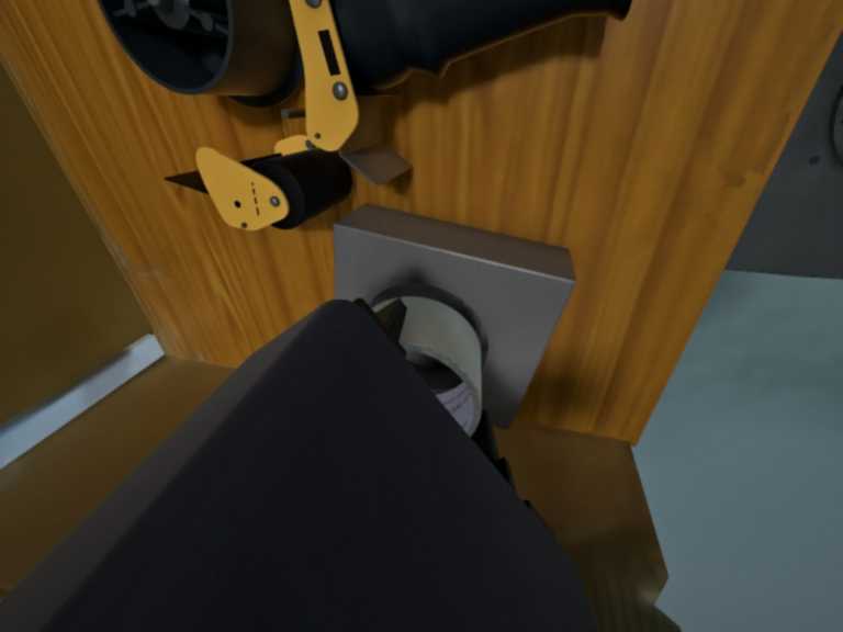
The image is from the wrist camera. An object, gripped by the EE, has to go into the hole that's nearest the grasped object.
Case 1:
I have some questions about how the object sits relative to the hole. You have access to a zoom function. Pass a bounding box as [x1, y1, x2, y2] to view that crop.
[320, 210, 580, 470]
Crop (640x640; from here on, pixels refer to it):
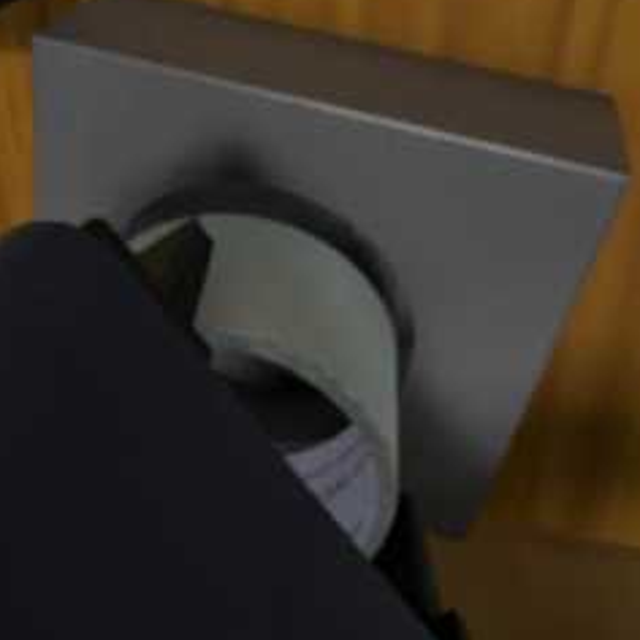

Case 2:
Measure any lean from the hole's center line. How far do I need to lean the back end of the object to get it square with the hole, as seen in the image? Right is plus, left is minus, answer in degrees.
-6°

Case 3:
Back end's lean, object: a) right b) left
a

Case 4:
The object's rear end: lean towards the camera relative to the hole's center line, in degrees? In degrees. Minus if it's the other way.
5

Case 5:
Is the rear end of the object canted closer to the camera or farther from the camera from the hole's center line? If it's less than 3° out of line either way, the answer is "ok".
Closer

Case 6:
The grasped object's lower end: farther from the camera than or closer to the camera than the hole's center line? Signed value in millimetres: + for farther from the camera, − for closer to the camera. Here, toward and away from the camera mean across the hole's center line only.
0.8

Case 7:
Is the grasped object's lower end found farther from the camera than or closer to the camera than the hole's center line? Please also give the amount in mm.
Farther, 0.8 mm
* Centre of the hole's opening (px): [251, 325]
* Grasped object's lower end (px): [236, 352]
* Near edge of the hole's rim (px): [308, 199]
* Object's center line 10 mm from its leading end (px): [230, 375]
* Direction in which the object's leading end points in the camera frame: [0.15, -0.50, 0.85]
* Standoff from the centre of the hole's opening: 11.9 mm
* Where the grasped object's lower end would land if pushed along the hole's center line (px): [248, 326]
